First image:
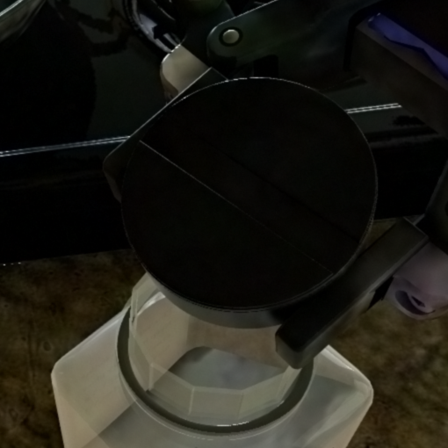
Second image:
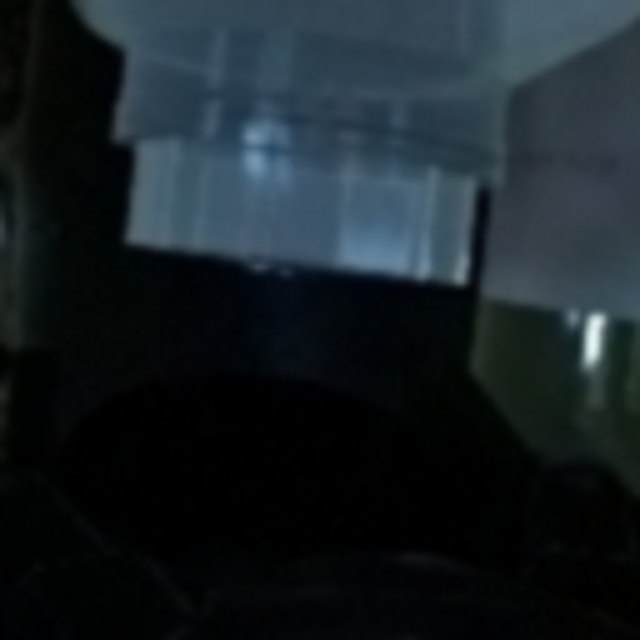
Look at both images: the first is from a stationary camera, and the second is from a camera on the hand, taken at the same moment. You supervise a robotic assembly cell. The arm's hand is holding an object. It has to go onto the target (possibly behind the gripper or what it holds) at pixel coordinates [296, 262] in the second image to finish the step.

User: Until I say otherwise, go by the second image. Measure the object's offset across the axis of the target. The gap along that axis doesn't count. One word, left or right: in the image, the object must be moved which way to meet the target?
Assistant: right

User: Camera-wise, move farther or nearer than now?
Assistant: Farther

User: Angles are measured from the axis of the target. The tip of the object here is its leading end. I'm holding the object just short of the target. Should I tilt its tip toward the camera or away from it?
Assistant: Away from the camera.

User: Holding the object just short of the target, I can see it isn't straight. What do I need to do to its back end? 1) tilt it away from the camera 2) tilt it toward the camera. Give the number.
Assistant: 2

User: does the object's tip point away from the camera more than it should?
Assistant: no
